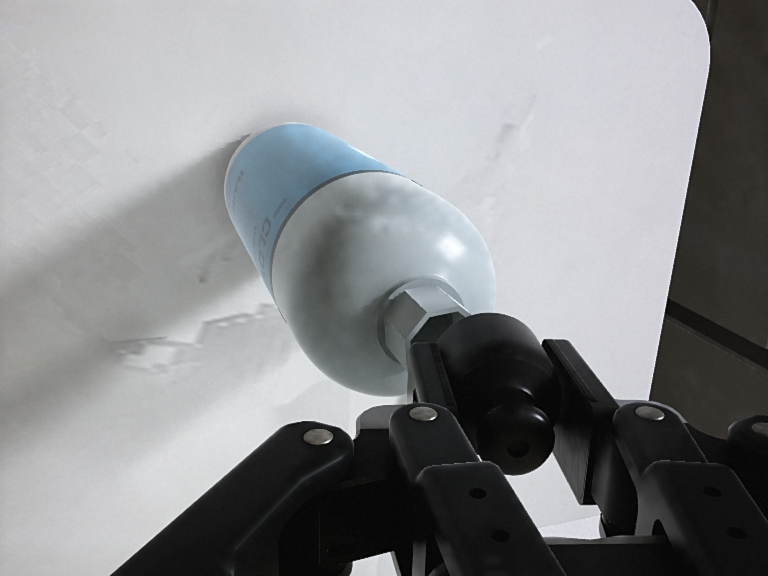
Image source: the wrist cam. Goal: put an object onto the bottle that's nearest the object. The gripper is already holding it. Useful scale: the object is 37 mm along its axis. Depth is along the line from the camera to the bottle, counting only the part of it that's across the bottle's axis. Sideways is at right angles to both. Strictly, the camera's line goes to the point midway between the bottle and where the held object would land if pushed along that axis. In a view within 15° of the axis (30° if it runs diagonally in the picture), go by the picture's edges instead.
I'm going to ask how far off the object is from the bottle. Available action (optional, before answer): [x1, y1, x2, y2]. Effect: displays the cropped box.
[360, 150, 730, 520]
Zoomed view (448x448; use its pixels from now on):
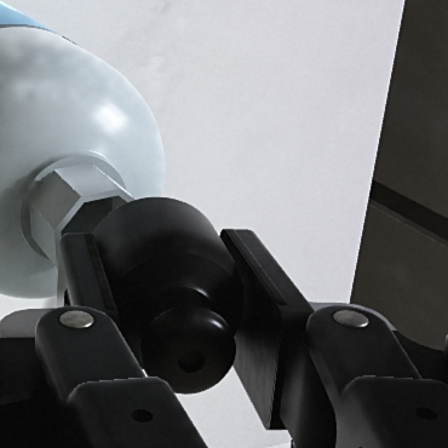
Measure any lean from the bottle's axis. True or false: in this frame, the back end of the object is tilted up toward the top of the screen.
False
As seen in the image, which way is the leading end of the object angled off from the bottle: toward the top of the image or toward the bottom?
top
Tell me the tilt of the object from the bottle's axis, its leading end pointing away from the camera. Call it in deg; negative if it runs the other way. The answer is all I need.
10
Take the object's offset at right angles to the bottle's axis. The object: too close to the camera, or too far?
Too far
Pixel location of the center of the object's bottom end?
(151, 257)
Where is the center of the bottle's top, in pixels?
(103, 238)
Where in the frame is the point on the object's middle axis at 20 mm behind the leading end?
(171, 308)
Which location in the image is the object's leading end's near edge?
(107, 210)
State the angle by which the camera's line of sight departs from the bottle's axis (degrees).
34
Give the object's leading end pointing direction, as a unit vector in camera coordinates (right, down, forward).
[-0.05, -0.36, 0.93]
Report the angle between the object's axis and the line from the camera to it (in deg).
29
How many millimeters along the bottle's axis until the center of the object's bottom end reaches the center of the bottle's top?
8.9 mm
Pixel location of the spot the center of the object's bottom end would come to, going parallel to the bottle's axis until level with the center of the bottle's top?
(132, 239)
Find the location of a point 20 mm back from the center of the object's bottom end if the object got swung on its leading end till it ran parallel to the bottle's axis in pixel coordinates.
(200, 304)
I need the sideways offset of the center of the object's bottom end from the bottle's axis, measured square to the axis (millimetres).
6.7
